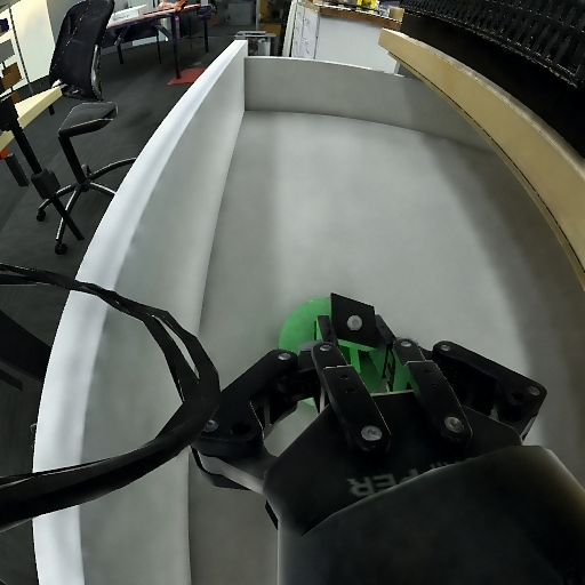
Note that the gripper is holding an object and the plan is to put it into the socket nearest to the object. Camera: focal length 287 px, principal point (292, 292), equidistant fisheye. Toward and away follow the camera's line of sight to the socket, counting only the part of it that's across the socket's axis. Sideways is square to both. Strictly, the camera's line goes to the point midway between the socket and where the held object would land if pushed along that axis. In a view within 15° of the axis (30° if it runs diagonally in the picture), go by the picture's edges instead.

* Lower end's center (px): (346, 327)
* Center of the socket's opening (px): (336, 346)
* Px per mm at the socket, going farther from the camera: 1.5
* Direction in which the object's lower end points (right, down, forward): [0.00, 0.26, 0.97]
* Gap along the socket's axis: 5 mm
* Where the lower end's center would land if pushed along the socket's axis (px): (344, 330)
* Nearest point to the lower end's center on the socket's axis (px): (338, 343)
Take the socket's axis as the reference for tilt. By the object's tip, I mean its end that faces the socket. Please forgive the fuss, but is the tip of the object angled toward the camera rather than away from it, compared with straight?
No
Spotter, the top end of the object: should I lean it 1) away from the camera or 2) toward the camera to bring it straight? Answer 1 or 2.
1
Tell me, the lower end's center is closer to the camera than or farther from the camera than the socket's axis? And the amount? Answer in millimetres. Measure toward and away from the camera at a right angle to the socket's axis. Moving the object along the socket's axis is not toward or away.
Farther, 12 mm
